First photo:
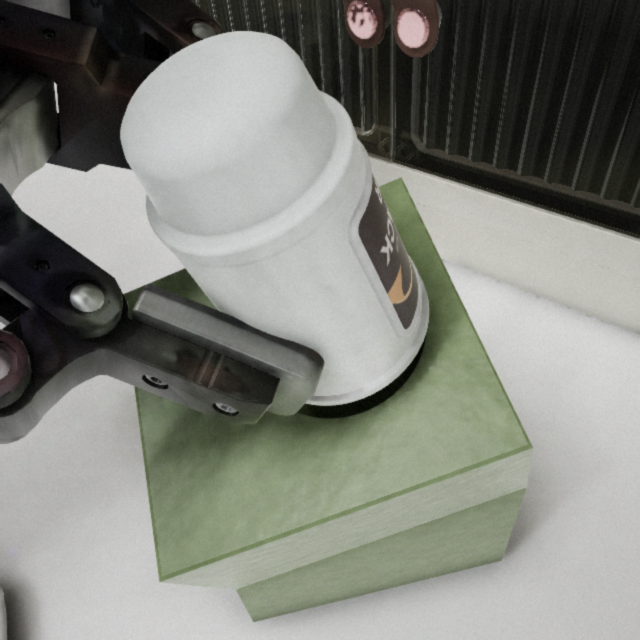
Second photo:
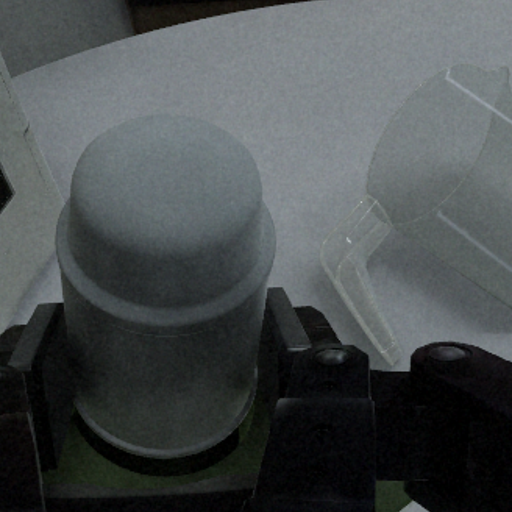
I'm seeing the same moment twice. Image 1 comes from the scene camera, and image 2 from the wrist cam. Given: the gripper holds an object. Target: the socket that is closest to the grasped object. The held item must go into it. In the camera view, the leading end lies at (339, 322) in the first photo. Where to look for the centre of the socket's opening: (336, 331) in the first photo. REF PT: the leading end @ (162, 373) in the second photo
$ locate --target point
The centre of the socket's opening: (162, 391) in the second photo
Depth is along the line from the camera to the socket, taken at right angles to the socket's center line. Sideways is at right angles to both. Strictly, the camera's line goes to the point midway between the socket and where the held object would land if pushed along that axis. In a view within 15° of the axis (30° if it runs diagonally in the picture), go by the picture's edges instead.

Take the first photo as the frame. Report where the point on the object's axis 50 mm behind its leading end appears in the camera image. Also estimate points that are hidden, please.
(248, 179)
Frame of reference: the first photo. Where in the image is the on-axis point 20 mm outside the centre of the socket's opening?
(313, 293)
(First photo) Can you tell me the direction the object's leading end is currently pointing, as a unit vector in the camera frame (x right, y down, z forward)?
[0.34, 0.50, 0.80]
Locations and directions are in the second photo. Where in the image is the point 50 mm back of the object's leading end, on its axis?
(168, 246)
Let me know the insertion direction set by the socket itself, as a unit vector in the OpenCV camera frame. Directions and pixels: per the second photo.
[-0.09, 0.79, 0.61]
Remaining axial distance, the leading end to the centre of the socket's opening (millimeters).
5.0 mm
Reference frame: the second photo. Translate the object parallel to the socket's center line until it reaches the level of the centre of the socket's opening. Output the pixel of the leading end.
(161, 384)
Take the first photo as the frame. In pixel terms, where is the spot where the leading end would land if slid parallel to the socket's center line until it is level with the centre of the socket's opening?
(344, 331)
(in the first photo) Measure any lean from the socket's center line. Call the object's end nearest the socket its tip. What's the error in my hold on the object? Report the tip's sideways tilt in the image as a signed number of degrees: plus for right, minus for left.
2°
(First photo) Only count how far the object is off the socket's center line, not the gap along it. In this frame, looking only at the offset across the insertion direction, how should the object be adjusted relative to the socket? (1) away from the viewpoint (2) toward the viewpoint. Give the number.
1
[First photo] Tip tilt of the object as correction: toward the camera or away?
As correction, the tip should be tilted 6° away from the camera.
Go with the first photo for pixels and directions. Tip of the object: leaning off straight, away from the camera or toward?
Toward
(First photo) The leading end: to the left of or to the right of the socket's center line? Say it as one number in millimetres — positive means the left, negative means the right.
-1.8
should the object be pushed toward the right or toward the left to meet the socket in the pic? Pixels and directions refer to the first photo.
toward the left
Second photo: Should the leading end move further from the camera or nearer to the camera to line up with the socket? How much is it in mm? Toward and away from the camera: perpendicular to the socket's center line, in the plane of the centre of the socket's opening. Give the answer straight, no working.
Nearer, 2.1 mm
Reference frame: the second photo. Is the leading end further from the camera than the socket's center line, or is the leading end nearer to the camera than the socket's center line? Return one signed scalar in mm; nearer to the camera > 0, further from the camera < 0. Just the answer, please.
-2.1
